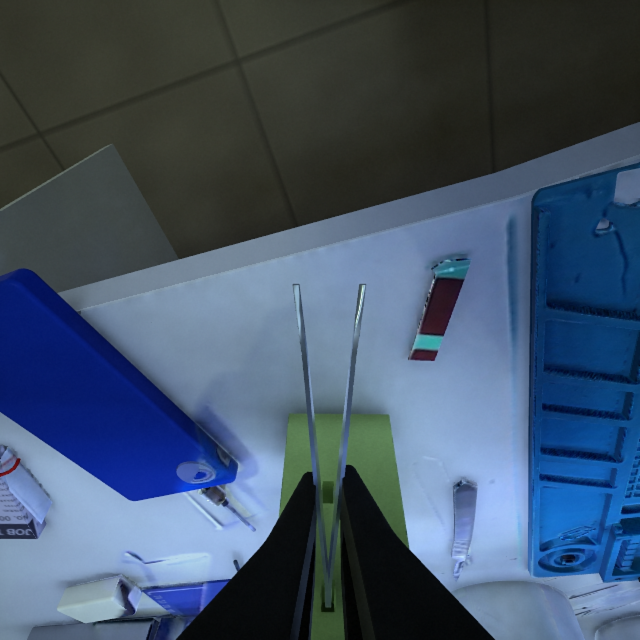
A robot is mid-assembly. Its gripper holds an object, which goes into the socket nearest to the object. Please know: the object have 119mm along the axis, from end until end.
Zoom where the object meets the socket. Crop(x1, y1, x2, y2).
crop(290, 530, 400, 640)
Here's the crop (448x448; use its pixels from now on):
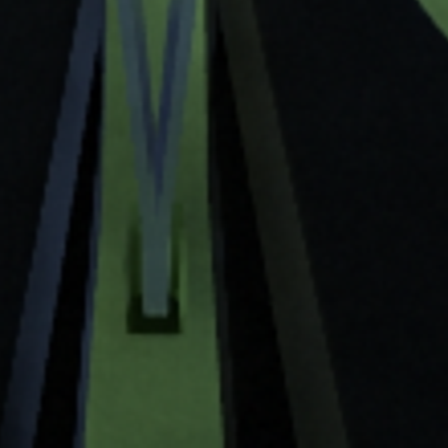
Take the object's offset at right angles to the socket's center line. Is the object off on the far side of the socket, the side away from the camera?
No
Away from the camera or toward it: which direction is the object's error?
Toward the camera.
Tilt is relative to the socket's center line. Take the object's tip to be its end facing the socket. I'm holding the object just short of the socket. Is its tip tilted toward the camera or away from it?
Toward the camera.
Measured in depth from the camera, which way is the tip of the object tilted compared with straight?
Toward the camera
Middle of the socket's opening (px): [155, 266]
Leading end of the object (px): [155, 283]
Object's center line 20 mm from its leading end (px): [155, 160]
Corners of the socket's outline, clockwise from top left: [124, 201], [186, 202], [188, 335], [123, 334]
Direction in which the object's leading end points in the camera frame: [0.01, 0.84, 0.54]
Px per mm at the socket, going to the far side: 13.5
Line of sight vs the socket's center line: 18.6°
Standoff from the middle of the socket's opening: 0.9 mm
